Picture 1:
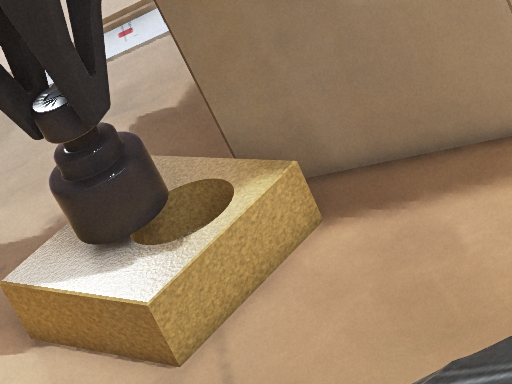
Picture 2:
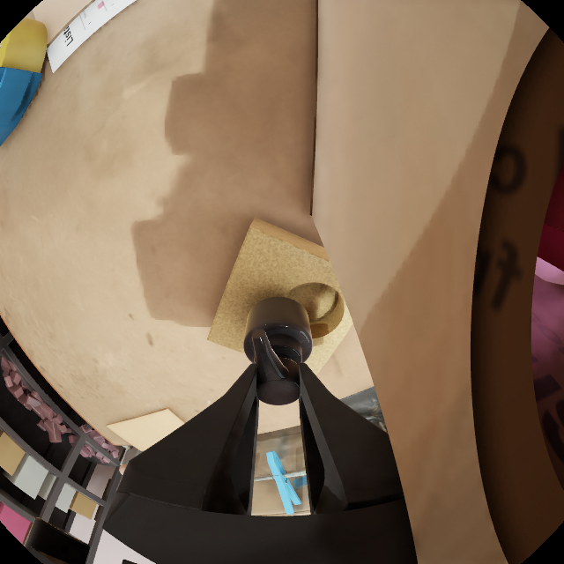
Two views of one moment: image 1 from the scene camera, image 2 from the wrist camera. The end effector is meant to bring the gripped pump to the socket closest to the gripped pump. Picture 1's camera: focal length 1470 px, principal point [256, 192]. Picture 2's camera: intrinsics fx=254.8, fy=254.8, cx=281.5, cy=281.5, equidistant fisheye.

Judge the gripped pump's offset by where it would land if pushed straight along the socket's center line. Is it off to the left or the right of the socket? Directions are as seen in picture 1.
left
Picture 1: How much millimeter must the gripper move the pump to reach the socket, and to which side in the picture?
18 mm to the right
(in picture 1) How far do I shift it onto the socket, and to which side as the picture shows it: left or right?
18 mm to the right
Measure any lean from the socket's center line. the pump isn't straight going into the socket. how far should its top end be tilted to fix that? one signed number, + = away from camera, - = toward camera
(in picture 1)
+4°
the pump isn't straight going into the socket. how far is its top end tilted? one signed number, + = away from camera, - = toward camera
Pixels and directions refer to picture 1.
-4°
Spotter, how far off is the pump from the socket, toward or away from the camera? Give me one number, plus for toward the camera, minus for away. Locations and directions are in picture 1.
-8 mm
